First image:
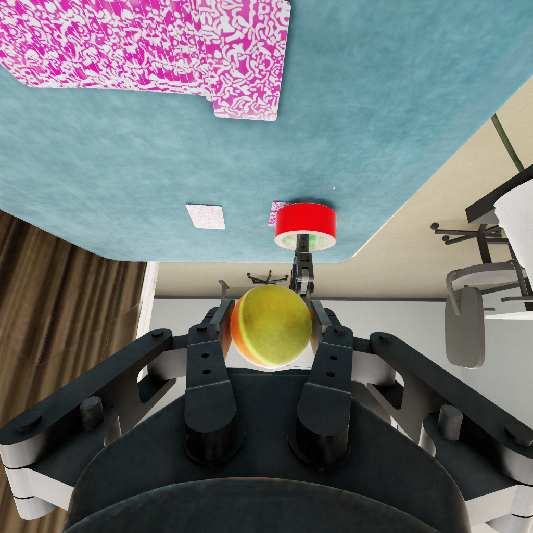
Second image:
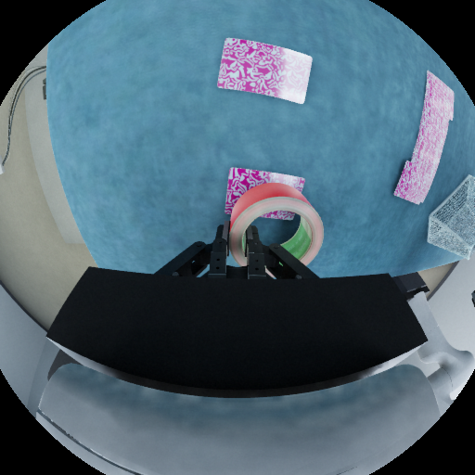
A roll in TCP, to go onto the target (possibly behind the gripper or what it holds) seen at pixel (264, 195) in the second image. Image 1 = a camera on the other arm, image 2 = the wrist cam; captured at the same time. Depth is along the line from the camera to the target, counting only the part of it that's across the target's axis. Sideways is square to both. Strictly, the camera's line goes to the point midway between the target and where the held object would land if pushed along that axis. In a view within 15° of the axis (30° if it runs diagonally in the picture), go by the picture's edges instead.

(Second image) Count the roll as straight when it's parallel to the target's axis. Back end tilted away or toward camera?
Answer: toward

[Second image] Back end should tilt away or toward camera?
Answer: away

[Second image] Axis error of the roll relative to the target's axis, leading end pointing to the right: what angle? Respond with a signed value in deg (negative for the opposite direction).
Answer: 1

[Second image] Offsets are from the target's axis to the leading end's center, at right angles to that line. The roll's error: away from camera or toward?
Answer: Away from the camera.
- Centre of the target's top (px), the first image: (286, 216)
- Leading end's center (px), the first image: (305, 216)
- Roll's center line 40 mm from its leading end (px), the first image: (304, 239)
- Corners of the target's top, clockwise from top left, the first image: (272, 202), (308, 203), (298, 227), (268, 226)
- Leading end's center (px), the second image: (271, 222)
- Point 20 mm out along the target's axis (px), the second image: (267, 203)
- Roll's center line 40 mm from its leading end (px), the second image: (277, 240)
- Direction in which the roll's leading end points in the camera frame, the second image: [0.01, -0.55, 0.84]
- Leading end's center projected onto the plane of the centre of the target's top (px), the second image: (270, 219)
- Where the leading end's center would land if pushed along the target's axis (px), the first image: (305, 213)
